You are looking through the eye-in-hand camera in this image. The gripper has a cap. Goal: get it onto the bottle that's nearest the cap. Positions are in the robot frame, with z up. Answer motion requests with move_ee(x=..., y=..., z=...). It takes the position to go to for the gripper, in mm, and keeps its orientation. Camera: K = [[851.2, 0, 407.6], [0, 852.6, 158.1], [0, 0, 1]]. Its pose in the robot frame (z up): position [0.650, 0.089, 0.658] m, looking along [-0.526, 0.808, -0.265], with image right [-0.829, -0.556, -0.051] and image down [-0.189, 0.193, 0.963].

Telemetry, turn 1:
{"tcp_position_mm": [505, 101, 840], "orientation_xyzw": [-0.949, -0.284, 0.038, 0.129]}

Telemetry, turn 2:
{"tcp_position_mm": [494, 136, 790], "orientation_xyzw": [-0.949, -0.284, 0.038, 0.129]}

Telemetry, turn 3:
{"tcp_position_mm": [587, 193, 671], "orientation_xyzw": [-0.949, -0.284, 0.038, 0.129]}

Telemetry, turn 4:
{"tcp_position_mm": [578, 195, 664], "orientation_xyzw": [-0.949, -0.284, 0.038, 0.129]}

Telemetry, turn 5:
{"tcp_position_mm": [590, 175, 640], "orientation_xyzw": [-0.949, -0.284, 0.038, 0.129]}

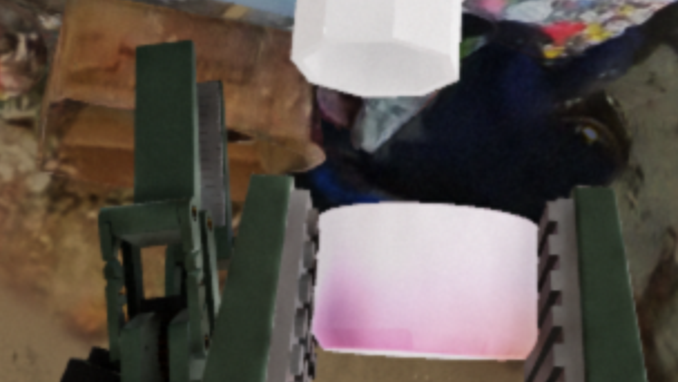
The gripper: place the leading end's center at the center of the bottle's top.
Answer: move_ee(x=596, y=180, z=619)
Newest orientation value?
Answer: [-0.949, -0.284, 0.038, 0.129]
